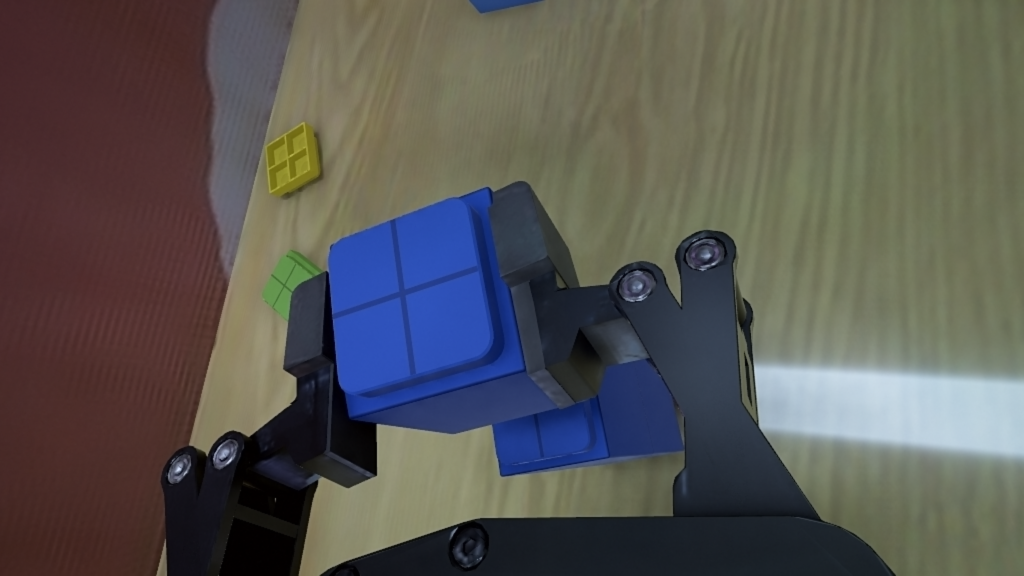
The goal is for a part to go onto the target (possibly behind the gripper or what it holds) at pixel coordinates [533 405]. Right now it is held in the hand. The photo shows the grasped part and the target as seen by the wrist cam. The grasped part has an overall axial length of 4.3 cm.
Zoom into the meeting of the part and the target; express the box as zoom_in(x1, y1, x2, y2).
zoom_in(360, 100, 820, 560)
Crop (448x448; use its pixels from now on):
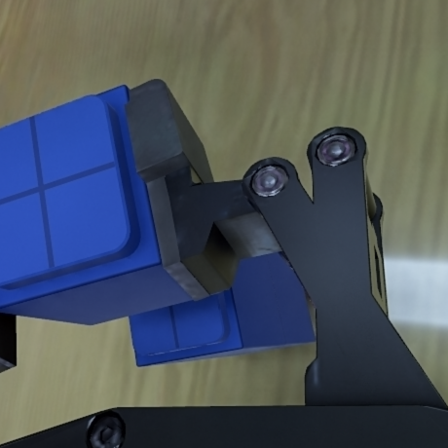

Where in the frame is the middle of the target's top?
[169, 297]

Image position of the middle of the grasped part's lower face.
[140, 239]

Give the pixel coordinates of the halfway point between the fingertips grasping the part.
[68, 171]

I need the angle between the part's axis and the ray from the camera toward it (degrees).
24.2

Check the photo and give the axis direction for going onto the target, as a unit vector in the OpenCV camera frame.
[0.48, 0.20, 0.85]

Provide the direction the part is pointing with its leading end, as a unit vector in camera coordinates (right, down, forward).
[0.35, 0.27, 0.89]

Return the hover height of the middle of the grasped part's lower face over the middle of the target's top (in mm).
26.9

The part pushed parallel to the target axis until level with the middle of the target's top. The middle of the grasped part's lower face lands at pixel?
[191, 252]

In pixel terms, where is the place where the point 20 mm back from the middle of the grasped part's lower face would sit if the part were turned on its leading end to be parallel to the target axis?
[90, 226]

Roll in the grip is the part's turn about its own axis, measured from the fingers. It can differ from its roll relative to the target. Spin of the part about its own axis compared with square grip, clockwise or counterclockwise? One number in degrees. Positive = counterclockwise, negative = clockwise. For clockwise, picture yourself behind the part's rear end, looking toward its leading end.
-5.9

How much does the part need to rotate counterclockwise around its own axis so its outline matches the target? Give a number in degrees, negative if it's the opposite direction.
-2.8

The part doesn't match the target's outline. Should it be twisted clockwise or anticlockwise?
clockwise

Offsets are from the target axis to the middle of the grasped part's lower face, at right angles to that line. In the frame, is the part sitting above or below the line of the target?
Above

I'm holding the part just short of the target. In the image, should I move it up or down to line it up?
down

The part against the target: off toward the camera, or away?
toward the camera

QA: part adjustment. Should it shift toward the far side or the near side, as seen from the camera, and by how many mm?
Far side, 4.3 mm

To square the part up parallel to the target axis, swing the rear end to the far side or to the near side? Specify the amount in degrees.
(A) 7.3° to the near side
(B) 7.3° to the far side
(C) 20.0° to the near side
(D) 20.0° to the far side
B

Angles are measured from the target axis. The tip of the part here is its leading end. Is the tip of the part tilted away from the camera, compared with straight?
Yes

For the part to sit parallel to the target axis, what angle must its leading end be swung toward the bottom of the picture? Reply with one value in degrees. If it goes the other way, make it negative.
-4.7

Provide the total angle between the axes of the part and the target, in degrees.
8.6
